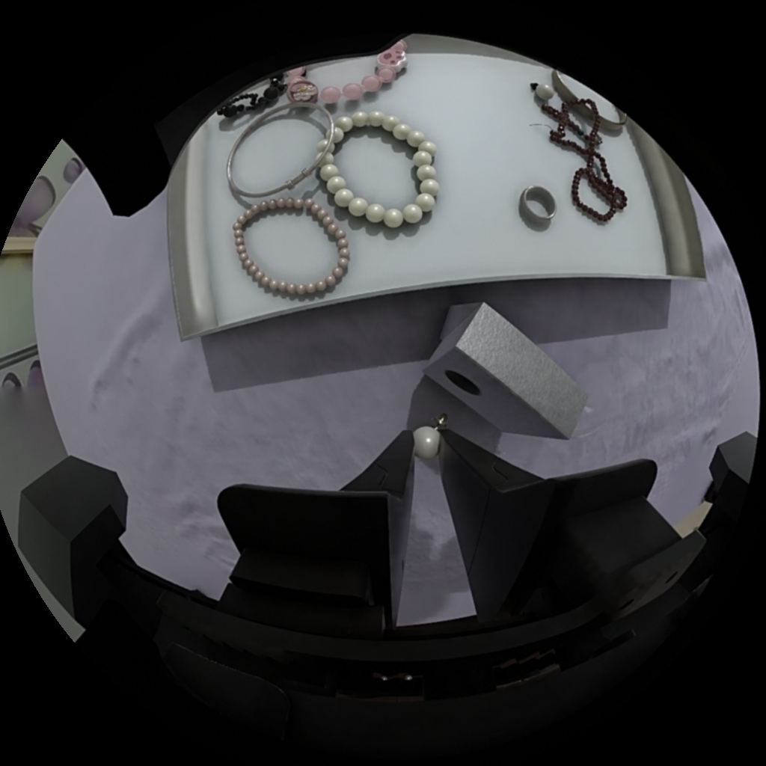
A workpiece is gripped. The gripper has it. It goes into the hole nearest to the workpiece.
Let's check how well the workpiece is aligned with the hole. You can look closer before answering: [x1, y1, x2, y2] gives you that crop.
[370, 350, 520, 500]
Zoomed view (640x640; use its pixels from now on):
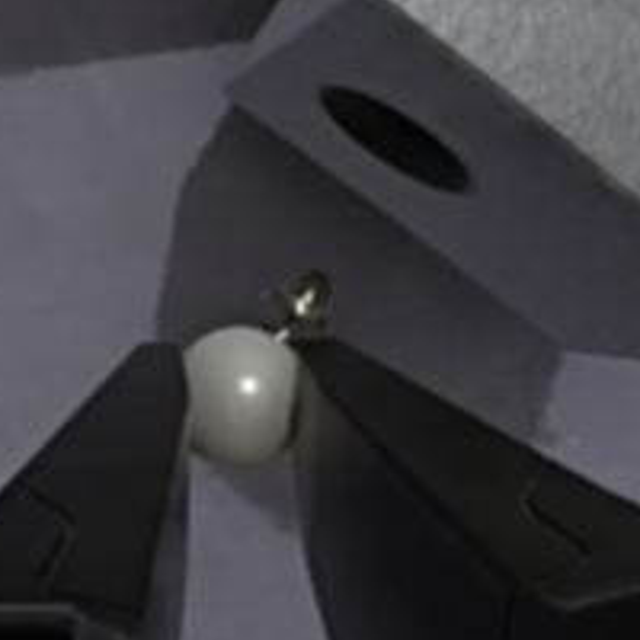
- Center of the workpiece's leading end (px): [321, 273]
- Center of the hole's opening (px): [394, 140]
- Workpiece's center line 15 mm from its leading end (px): [233, 407]
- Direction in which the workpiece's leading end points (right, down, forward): [0.58, -0.78, 0.22]
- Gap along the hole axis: 14.2 mm
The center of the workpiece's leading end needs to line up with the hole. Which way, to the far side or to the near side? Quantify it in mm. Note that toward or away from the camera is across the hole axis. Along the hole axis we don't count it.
1.3 mm to the near side
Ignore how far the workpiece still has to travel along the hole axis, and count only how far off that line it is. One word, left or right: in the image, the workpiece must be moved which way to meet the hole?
left
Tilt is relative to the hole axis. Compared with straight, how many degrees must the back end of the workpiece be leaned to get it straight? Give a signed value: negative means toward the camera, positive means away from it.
+6°
